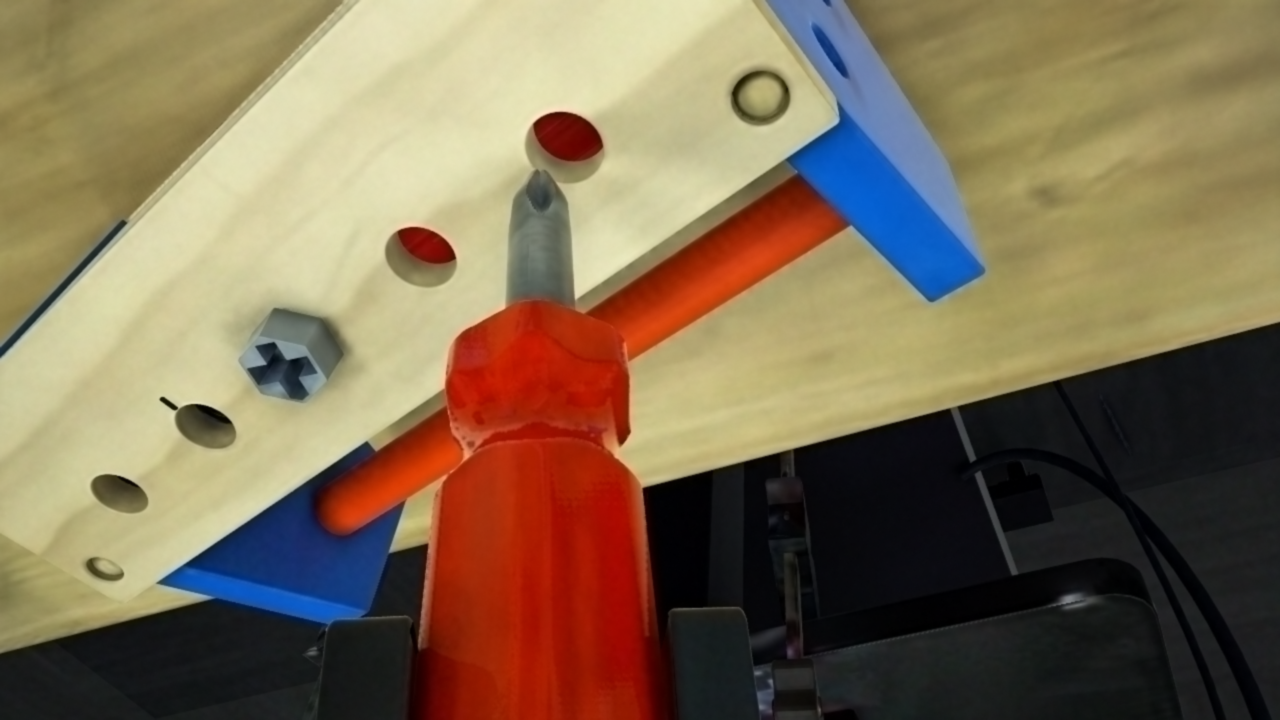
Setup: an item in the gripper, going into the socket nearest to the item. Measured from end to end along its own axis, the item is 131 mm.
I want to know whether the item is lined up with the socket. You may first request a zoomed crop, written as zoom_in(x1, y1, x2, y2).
zoom_in(460, 40, 660, 240)
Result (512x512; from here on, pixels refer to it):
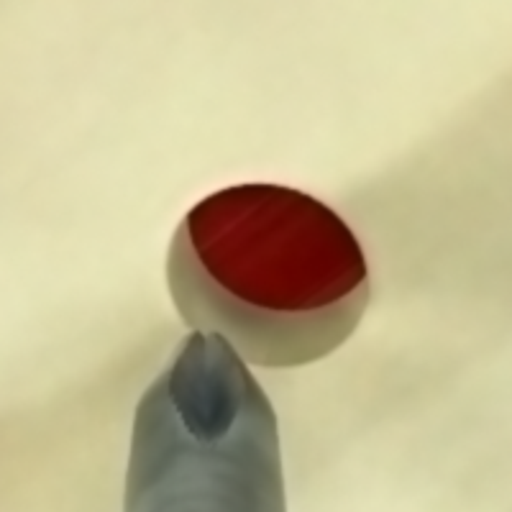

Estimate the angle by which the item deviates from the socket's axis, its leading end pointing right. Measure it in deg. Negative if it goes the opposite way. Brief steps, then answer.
Leading end at (203, 354)
10 mm back along its center line: (204, 430)
If it were straight, that would be at (179, 427)
The difference has a component of 24.0 px right
At about 15.34 px/mm, that's 24.0 / 15.34 = 1.6 mm
Its rear end leans asin(1.6 / 10) = 9° that way, so its leading end points left
Answer: -9
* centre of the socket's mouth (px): (266, 279)
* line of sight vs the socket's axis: 28°
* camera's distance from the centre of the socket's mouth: 18.9 cm
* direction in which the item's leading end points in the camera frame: [-0.08, -0.64, 0.76]
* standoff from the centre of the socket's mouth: 13.6 mm
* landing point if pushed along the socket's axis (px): (233, 265)
